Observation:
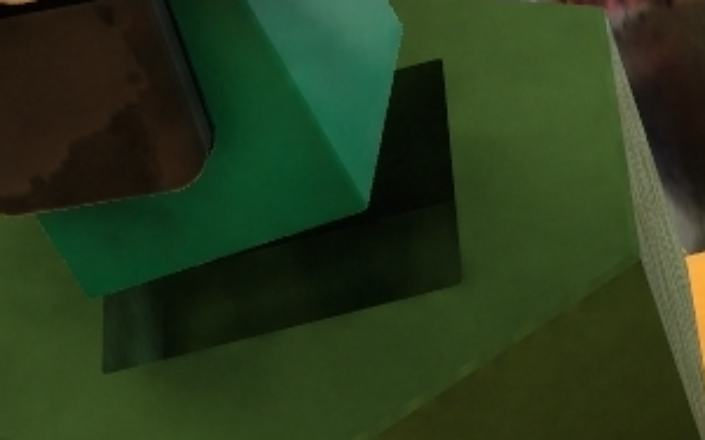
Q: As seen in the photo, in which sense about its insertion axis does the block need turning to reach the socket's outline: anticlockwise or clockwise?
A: anticlockwise
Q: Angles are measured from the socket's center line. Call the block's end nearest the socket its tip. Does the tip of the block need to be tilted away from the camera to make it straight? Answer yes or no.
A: yes
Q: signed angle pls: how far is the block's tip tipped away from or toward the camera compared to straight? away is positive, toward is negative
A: -7°
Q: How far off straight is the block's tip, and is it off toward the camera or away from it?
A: 7°, toward the camera
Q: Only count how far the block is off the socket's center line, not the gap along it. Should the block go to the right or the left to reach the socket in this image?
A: The right
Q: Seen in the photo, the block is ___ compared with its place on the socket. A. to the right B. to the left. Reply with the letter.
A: B
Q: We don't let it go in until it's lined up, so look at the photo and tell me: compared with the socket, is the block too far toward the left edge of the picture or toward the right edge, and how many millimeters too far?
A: Toward the left edge, 1 mm
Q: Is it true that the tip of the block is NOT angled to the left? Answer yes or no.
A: yes
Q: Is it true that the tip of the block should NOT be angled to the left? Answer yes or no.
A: no
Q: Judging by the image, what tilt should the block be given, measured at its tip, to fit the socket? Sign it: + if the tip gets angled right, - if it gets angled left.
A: -8°
